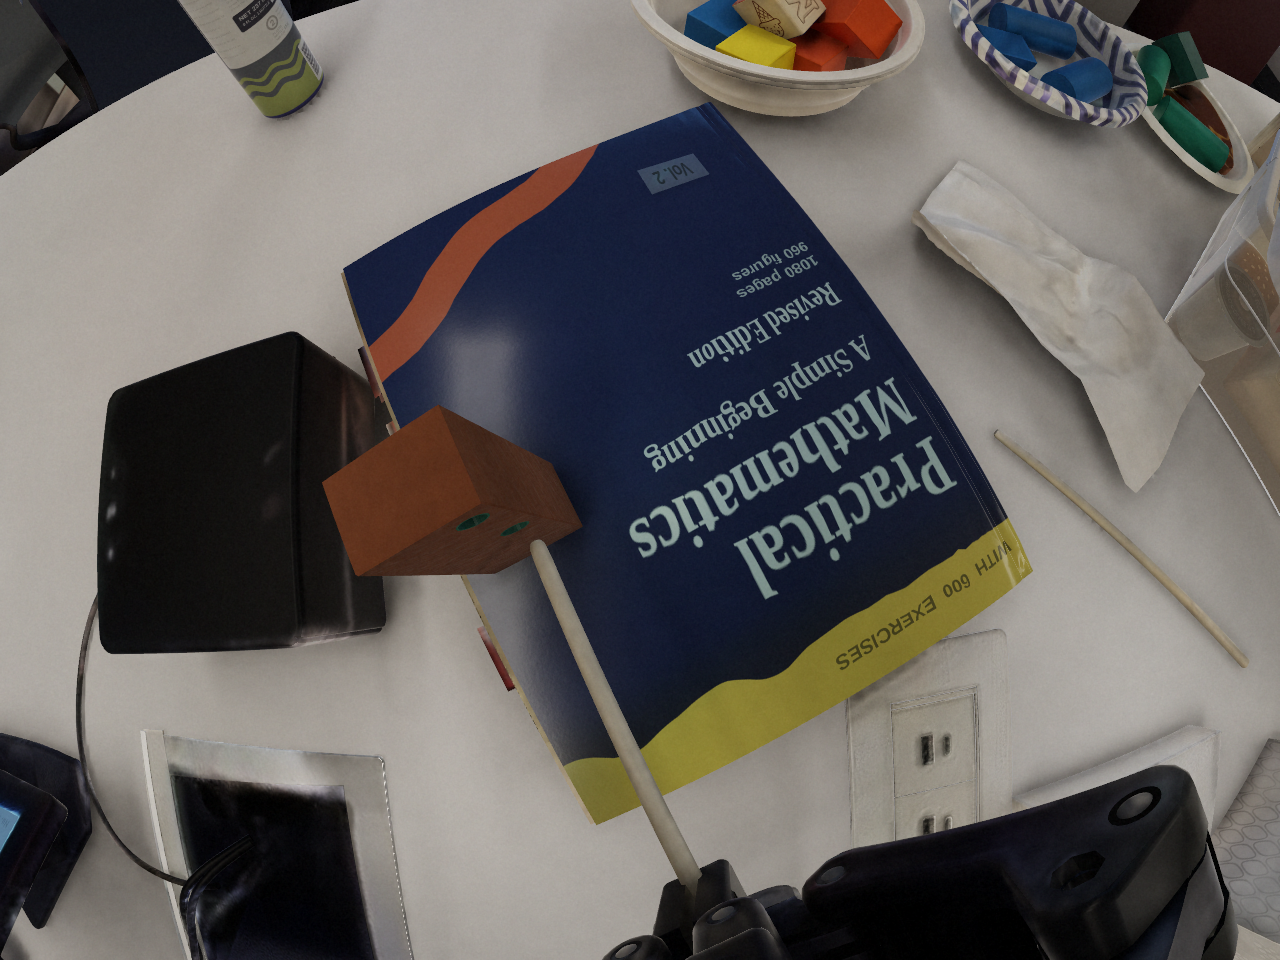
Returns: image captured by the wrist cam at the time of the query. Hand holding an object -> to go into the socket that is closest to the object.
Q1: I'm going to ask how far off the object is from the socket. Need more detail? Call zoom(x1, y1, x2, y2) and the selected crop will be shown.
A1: zoom(440, 480, 580, 620)
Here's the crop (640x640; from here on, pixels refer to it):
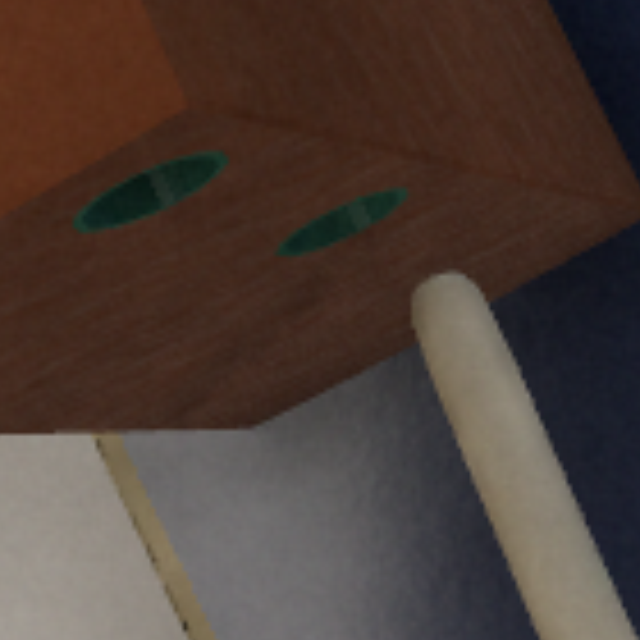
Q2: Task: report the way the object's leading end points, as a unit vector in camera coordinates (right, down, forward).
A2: [-0.42, -0.76, 0.49]
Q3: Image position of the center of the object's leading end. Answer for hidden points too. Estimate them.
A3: (439,288)
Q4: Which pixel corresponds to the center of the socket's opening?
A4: (342,223)
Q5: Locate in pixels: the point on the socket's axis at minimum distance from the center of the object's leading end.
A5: (385,314)
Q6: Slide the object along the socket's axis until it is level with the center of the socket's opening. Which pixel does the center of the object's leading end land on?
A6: (395,197)
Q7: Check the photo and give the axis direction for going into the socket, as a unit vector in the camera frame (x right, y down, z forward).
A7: [-0.46, -0.87, 0.20]
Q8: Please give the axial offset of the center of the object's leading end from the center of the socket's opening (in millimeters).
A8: 5.9
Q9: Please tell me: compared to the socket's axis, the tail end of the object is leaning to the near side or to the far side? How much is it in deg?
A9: 18° to the near side
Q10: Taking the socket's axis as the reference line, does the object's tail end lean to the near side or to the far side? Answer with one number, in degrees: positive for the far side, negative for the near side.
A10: -18
